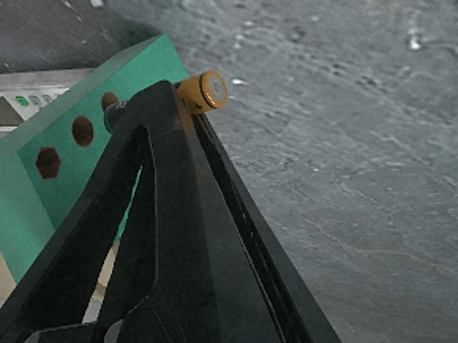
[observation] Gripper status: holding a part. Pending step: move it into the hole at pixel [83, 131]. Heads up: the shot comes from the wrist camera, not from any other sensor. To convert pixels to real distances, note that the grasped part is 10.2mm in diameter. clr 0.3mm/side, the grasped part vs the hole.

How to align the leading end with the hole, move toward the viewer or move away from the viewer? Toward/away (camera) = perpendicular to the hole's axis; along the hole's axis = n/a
away
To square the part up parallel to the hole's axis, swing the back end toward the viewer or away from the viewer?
away
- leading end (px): [113, 121]
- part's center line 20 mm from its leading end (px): [155, 107]
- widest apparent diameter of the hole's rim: 30 px
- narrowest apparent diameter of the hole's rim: 21 px
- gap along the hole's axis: 23 mm
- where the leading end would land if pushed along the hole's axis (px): [69, 134]
